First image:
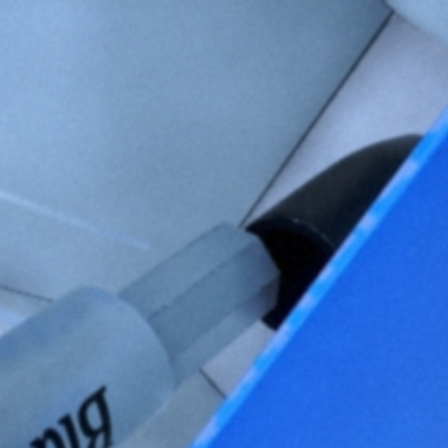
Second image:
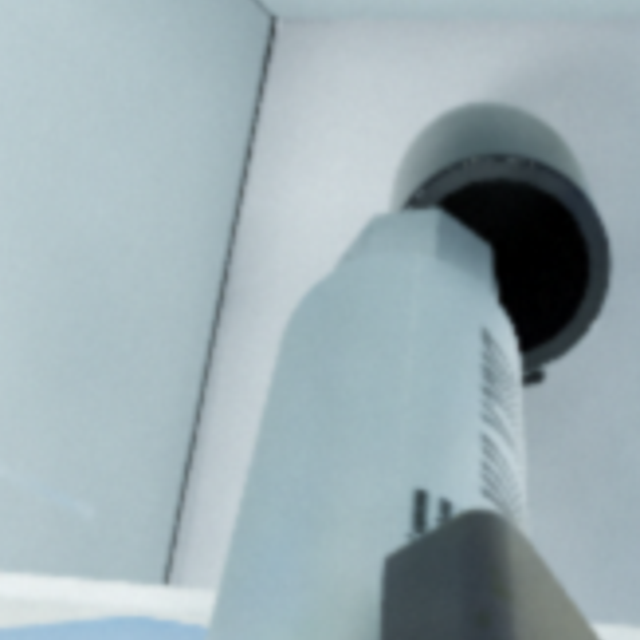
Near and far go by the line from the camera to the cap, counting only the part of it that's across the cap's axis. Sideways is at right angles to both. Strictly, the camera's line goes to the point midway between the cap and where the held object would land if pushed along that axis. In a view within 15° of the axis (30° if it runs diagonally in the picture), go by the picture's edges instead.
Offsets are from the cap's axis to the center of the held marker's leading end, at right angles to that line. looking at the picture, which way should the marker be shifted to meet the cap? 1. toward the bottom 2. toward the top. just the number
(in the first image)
1

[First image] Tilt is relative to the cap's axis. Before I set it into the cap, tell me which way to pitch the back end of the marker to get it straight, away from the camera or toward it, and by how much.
Toward the camera by 3°

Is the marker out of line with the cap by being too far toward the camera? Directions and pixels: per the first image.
No

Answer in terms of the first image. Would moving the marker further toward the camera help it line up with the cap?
Yes

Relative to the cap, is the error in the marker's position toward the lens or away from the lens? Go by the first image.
Away from the lens
